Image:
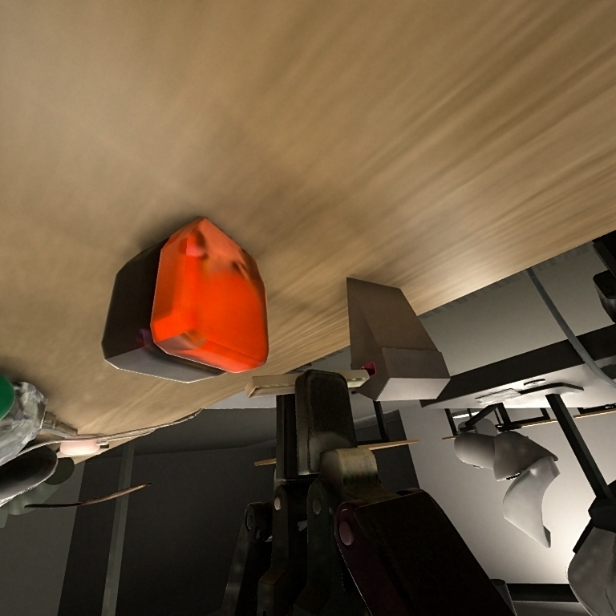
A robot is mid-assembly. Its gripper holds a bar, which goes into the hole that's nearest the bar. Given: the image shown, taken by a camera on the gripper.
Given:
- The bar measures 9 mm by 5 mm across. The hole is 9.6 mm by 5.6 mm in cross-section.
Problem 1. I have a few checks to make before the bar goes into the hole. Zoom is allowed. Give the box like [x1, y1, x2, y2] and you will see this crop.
[320, 330, 420, 430]
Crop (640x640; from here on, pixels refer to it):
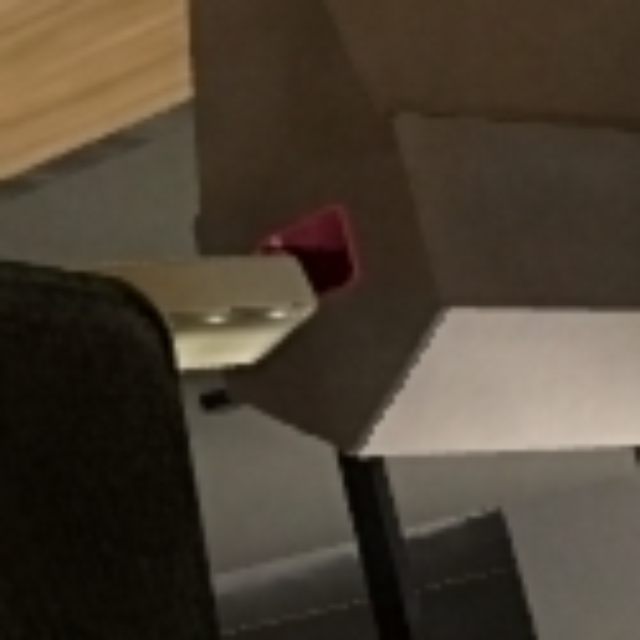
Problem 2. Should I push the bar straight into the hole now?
No. Swing the bar's tail end 4 deg up in the image and 4 deg farther from the camera, pivoting on its leading end. Twist it 13 deg clockwise, as seen from its tail end. Move the bar 3 mm up in the image. Then slide it straight in.
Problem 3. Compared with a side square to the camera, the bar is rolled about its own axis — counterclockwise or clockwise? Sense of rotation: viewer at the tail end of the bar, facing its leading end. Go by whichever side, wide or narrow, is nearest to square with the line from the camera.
counterclockwise
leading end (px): (274, 307)
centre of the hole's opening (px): (306, 262)
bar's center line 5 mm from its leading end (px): (226, 311)
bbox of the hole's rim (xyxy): [259, 207, 355, 315]
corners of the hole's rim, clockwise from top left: (259, 246), (338, 207), (355, 278), (275, 315)
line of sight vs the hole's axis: 48 deg
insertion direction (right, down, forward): [0.86, 0.12, 0.49]
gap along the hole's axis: 3 mm
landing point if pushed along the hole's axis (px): (307, 308)
